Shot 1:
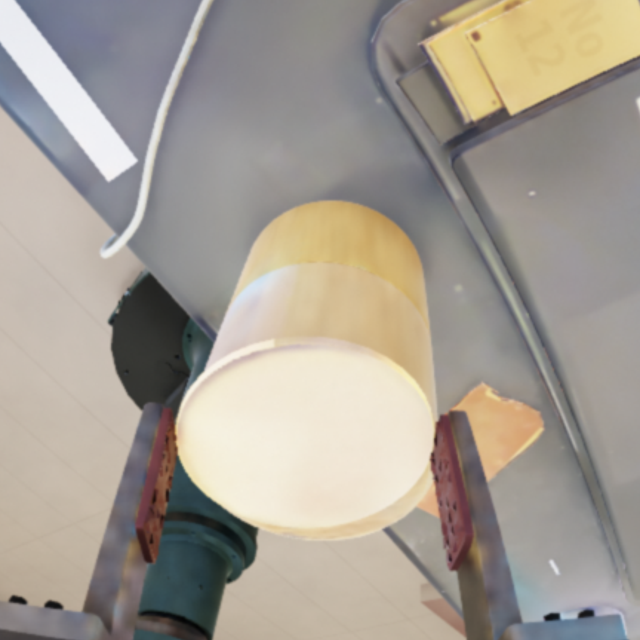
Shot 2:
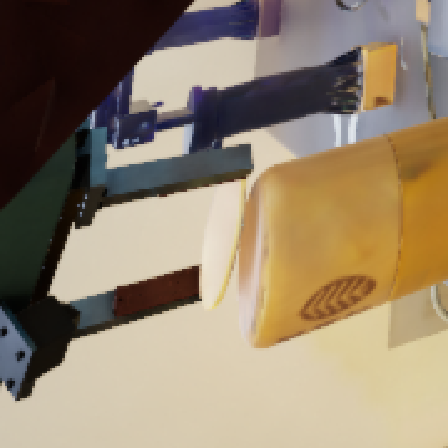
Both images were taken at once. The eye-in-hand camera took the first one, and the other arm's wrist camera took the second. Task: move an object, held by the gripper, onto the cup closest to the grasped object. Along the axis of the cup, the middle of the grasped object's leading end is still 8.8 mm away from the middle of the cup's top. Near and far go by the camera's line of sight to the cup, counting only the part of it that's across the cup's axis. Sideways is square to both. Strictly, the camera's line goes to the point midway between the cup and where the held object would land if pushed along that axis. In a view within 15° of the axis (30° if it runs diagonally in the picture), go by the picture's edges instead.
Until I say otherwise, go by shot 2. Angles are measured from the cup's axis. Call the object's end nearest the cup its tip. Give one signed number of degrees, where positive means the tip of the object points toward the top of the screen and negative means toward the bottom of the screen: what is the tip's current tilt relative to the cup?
-5

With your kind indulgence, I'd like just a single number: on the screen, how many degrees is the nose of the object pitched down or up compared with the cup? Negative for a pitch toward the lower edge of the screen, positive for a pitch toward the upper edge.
-5°

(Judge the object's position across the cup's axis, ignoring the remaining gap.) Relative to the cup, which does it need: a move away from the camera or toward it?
toward

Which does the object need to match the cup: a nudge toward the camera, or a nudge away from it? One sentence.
It needs a nudge toward the camera.

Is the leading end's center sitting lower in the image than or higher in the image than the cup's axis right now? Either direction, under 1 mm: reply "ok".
Higher

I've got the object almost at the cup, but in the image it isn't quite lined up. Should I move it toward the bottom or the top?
bottom

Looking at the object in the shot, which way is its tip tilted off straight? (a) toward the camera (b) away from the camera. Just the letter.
b

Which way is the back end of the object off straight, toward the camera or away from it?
Toward the camera, by 4°.
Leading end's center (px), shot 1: (305, 442)
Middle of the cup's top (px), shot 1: (307, 477)
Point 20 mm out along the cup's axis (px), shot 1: (299, 527)
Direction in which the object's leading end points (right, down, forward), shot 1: [0.05, -0.65, 0.75]
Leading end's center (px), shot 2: (226, 227)
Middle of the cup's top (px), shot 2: (248, 260)
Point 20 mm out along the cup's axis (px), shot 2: (203, 275)
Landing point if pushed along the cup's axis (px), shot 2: (245, 222)
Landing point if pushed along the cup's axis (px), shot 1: (308, 421)

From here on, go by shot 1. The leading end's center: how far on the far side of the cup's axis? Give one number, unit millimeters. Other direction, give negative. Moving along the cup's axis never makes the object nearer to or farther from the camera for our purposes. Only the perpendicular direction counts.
-25.0

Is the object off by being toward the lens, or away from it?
Toward the lens, 25.0 mm.
